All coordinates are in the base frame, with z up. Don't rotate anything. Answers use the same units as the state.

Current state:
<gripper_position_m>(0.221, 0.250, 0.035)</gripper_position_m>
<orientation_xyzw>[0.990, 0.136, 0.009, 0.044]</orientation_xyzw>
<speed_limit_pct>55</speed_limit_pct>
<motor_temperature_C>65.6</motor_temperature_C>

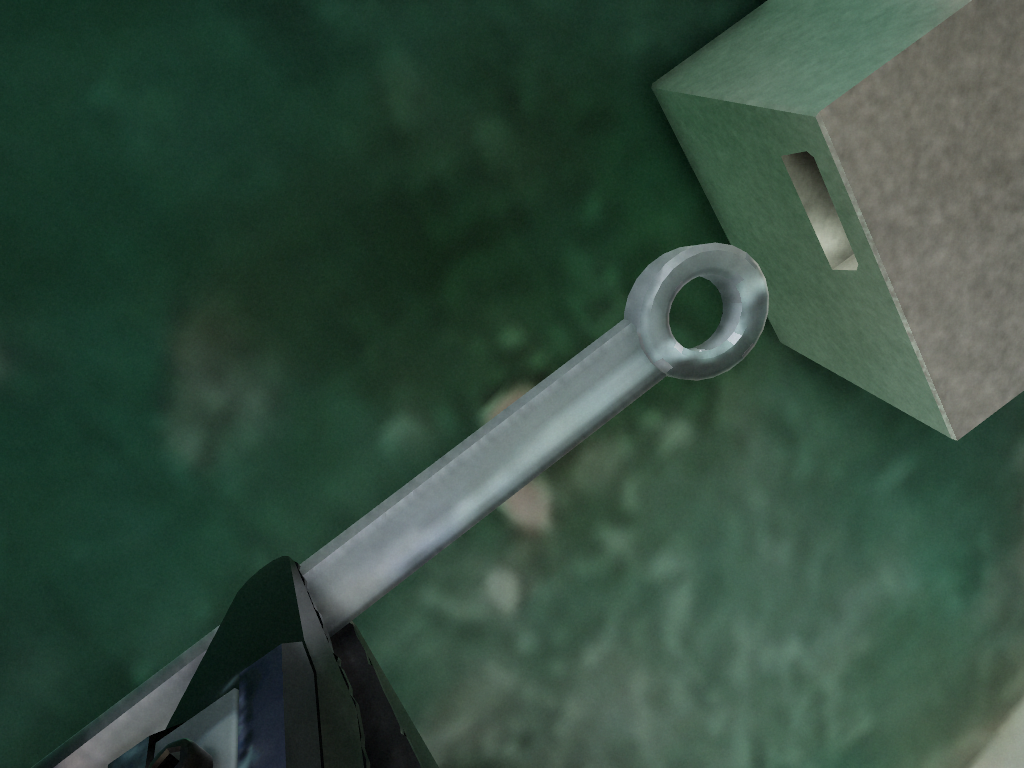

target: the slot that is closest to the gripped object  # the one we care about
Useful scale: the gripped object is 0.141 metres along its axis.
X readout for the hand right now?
0.221
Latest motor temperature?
65.6 C
